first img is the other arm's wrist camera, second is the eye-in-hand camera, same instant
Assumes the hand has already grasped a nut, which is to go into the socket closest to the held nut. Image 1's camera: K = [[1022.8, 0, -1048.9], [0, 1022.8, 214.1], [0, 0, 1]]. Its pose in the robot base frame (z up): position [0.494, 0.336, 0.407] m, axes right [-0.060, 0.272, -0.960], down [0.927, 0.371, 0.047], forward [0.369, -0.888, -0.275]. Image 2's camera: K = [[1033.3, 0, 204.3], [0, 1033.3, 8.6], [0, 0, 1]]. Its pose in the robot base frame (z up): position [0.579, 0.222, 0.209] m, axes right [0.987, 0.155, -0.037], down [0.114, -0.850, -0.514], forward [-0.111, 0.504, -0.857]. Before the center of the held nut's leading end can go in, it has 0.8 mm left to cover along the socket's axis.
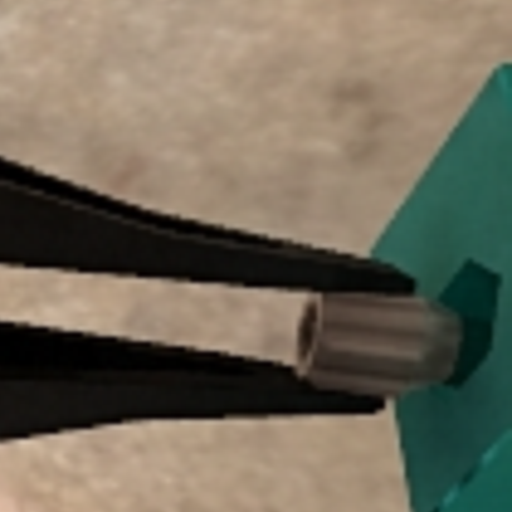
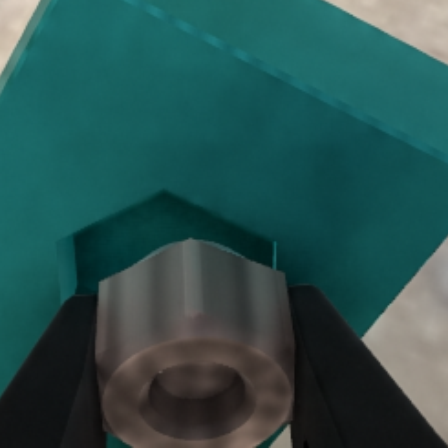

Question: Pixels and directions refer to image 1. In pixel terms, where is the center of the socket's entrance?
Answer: [457, 330]
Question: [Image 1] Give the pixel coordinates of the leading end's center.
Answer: [447, 347]
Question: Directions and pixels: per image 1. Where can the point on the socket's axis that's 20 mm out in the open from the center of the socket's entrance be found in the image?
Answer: [283, 303]
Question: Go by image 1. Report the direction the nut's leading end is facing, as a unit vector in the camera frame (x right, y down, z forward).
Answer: [0.69, 0.12, -0.71]
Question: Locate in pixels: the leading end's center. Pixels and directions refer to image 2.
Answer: [192, 283]
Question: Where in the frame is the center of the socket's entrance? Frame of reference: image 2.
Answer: [166, 292]
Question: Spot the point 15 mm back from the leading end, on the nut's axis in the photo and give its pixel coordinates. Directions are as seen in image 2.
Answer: [197, 397]
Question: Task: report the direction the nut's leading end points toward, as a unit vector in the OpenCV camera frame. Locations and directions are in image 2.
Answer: [-0.04, -0.52, 0.86]
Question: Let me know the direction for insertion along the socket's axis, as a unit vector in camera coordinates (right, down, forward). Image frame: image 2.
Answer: [0.05, -0.45, 0.89]
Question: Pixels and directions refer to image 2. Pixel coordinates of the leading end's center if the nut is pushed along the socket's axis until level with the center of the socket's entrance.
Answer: [192, 278]
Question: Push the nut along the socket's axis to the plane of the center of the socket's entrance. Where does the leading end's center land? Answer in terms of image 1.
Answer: [455, 348]
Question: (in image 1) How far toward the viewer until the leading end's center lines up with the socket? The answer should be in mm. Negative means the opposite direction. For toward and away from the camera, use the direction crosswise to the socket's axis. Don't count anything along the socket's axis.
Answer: -1.4
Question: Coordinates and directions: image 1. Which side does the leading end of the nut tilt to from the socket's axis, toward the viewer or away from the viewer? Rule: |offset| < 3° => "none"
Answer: toward
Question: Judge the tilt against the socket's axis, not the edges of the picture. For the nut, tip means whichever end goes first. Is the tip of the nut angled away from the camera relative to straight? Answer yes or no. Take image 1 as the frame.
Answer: no
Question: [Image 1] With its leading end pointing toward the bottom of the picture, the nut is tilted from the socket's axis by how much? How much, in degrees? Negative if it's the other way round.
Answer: -4.3
